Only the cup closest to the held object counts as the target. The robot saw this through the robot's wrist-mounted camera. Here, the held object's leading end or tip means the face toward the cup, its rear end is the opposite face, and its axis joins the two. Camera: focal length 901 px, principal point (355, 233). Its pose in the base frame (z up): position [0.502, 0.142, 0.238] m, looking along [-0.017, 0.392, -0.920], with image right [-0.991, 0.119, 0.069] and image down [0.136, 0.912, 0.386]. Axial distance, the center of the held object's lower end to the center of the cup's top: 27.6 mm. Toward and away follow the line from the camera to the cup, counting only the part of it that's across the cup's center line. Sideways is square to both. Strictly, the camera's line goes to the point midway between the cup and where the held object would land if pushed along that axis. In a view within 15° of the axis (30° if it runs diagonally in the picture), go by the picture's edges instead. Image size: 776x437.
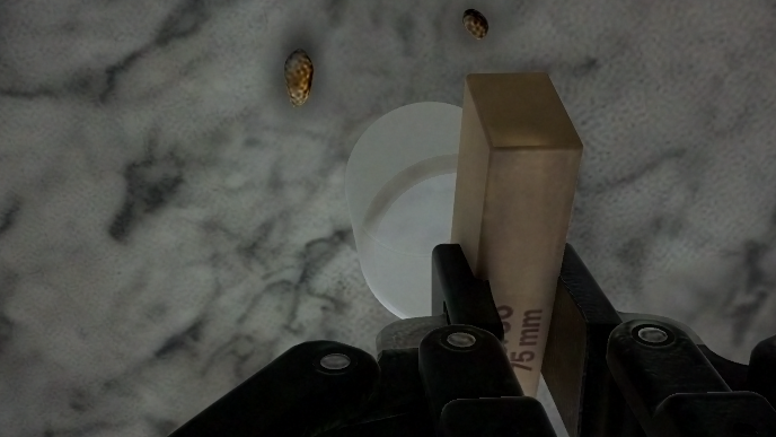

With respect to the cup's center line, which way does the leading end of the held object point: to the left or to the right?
Right

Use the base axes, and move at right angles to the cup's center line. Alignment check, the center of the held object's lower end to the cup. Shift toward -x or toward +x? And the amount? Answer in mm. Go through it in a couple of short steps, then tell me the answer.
Move to the right ≈ -6.6 mm, along [-0.95, -0.32, 0.00]
Move further from the camera ≈ 12.3 mm, along [-0.32, 0.95, 0.00]
x: -6.6 × -0.95 + 12.3 × -0.32 = 2.3 mm
Answer: +x, 2.3 mm

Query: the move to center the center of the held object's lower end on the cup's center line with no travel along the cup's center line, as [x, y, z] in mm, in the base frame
[2.3, 13.8, 0.0]

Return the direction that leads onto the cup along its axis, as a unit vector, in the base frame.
[0.00, 0.00, -1.00]

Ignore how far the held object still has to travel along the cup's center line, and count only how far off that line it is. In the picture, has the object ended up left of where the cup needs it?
No

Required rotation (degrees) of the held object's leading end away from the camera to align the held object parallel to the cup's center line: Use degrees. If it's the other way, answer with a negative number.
+13

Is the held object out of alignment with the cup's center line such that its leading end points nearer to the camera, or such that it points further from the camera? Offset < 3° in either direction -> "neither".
Nearer

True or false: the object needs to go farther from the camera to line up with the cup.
True

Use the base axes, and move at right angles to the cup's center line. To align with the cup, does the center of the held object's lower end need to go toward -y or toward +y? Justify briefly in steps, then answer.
Move to the right ≈ -6.6 mm, along [-0.95, -0.32, 0.00]
Move further from the camera ≈ 12.3 mm, along [-0.32, 0.95, 0.00]
y: -6.6 × -0.32 + 12.3 × 0.95 = 13.8 mm
Answer: +y

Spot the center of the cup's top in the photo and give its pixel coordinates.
(455, 250)

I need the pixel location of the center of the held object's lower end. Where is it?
(485, 242)

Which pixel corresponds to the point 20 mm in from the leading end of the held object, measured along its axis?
(505, 309)

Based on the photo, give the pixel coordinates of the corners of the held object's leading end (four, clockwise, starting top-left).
(464, 71), (548, 70), (502, 373), (437, 376)

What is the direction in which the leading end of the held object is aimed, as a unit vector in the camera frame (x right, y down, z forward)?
[-0.06, -0.60, 0.80]

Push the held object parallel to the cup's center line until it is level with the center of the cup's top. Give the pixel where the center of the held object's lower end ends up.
(461, 193)
